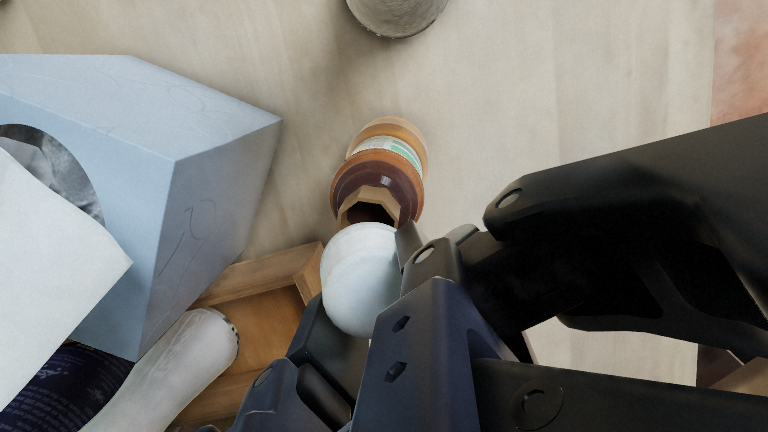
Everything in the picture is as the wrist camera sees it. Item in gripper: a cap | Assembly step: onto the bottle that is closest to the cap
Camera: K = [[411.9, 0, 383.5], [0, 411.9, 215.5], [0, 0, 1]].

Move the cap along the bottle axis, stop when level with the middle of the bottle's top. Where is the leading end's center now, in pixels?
(377, 231)

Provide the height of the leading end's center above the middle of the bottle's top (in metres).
0.0286

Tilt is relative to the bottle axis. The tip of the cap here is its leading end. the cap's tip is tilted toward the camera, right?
no

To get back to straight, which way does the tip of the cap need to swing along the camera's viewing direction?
Toward the camera

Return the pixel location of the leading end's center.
(368, 266)

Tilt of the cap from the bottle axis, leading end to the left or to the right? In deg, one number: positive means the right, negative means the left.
-10.5

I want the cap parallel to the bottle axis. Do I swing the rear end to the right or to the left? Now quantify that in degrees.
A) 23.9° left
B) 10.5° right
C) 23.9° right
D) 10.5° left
D

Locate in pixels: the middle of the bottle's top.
(366, 227)

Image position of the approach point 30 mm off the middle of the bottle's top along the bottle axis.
(354, 263)

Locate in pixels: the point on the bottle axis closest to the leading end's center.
(355, 261)
